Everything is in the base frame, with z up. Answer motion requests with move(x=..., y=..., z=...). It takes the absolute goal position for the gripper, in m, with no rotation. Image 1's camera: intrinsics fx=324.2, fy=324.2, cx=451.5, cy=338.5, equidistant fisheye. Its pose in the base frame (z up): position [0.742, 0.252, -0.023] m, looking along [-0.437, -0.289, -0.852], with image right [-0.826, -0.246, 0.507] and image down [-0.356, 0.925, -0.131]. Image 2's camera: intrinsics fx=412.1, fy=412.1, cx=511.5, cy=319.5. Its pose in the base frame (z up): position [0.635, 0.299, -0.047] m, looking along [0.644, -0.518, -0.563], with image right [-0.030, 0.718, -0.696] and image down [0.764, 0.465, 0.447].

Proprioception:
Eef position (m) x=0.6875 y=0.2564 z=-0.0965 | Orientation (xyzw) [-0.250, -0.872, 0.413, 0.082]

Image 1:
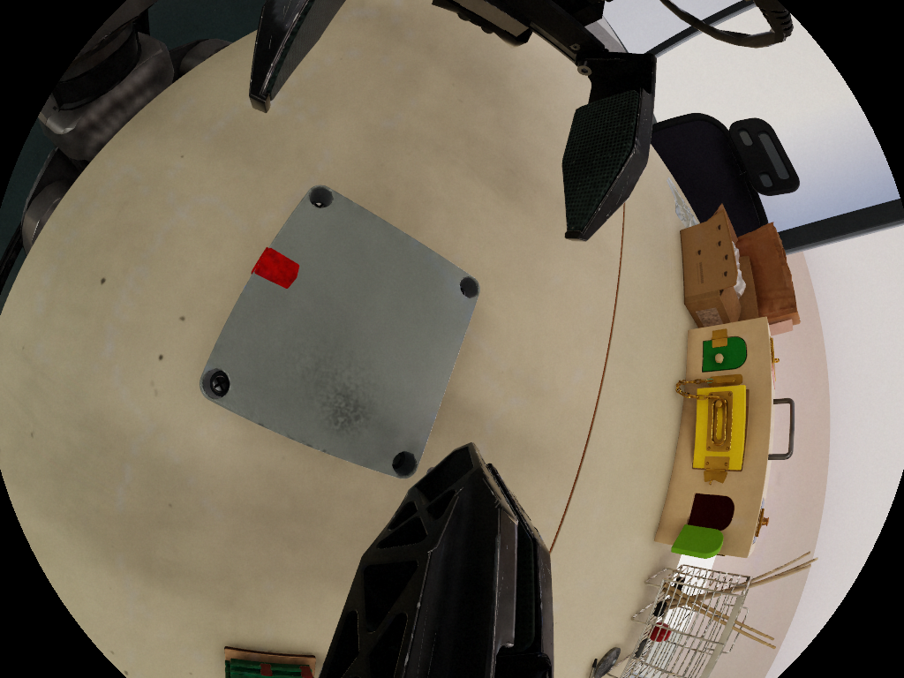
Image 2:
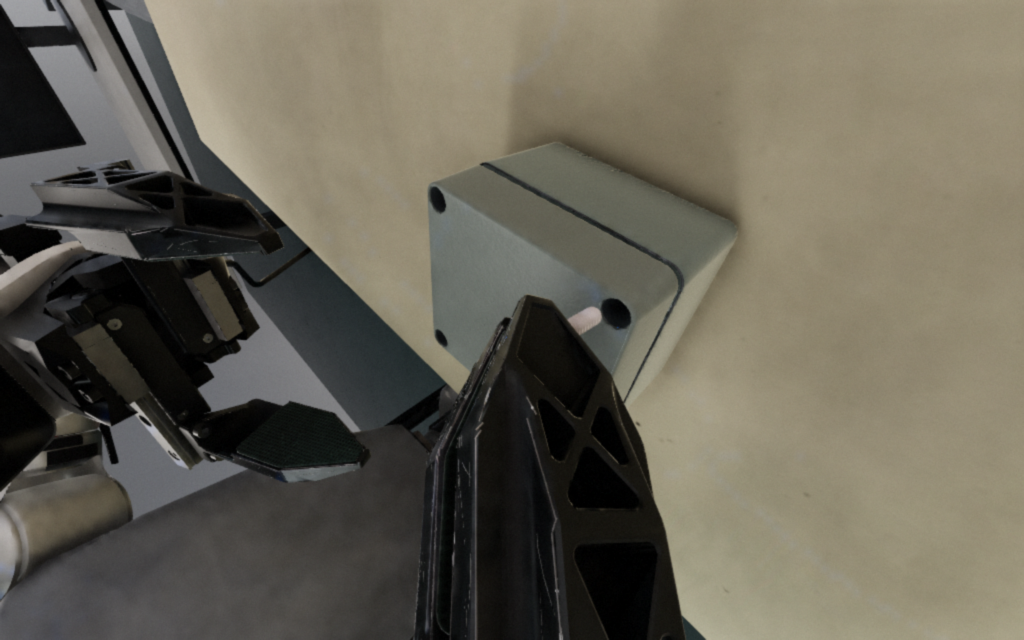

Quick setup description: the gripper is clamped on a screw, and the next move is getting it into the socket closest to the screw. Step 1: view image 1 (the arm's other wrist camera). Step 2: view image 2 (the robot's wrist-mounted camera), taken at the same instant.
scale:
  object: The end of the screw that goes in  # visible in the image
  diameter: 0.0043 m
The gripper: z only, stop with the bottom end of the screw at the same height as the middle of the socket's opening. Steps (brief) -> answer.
Now at x=0.6875 y=0.2564 z=-0.0965
Move by x=0.0000 y=0.0000 z=-0.0092
x: 0.6875 + 0.0000 = 0.6875
y: 0.2564 + 0.0000 = 0.2564
z: -0.0965 - 0.0092 = -0.1057
Final answer: move(x=0.6875, y=0.2564, z=-0.1057)
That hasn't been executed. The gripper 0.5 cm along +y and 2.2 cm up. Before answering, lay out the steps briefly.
Now at x=0.6875 y=0.2564 z=-0.0965
Move by x=0.0000 y=0.0050 z=0.0220
x: 0.6875 + 0.0000 = 0.6875
y: 0.2564 + 0.0050 = 0.2614
z: -0.0965 + 0.0220 = -0.0745
Final answer: move(x=0.6875, y=0.2614, z=-0.0745)
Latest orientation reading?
[-0.250, -0.872, 0.413, 0.082]
